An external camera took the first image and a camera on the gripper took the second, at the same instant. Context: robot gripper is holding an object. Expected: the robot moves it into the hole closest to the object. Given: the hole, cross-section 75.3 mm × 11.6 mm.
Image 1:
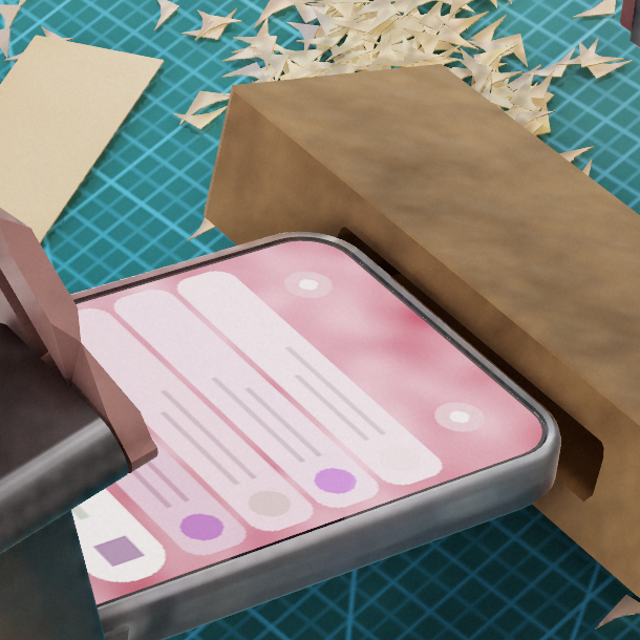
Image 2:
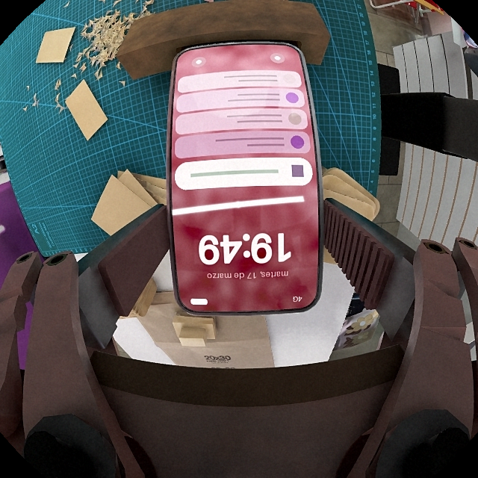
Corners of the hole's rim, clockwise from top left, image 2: (174, 48), (302, 41), (299, 54), (179, 60)

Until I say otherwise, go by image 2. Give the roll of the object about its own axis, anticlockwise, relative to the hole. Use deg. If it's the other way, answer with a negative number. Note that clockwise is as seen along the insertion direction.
-1.0
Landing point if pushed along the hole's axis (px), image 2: (237, 44)
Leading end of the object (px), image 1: (450, 349)
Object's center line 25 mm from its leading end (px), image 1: (328, 389)
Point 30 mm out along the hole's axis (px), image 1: (317, 384)
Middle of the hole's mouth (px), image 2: (238, 46)

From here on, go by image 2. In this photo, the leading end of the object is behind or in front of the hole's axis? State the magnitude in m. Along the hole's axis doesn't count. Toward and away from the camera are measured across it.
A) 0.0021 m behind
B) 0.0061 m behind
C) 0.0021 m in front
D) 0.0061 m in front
C

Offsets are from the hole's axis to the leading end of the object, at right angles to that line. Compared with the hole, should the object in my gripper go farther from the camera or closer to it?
It should go farther from the camera.
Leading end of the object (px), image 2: (237, 46)
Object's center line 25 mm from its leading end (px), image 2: (239, 76)

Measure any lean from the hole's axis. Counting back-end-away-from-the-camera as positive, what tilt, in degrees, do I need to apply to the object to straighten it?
-8.1 degrees

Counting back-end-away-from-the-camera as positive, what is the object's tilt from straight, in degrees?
8.1 degrees
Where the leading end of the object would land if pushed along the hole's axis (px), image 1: (462, 347)
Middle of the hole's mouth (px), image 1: (460, 359)
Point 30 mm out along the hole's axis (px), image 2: (239, 77)

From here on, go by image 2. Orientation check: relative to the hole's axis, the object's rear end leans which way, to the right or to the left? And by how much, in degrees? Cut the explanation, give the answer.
Right, 1.0 degrees
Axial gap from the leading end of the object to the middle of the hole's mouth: 0.0026 m

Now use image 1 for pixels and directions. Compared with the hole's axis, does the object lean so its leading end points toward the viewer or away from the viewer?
Toward

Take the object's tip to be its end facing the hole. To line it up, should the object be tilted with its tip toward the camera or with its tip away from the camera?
Tilt it 4.3° with its tip away from the camera.
